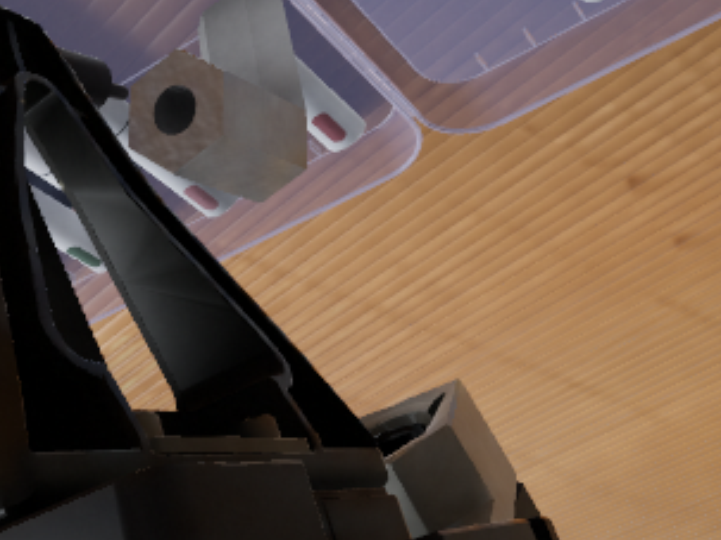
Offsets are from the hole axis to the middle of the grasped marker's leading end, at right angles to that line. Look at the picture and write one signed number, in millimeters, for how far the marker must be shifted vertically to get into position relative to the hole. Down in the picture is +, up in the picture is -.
-0.7 mm
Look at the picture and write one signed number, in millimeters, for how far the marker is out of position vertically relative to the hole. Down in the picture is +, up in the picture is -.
+0.7 mm
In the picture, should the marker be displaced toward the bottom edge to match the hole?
No
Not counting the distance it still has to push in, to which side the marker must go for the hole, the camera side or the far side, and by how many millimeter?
To the far side, 12.2 mm.
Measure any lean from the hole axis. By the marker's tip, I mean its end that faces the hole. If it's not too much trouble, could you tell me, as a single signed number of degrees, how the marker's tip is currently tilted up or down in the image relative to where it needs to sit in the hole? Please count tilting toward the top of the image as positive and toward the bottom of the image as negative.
+5.6°
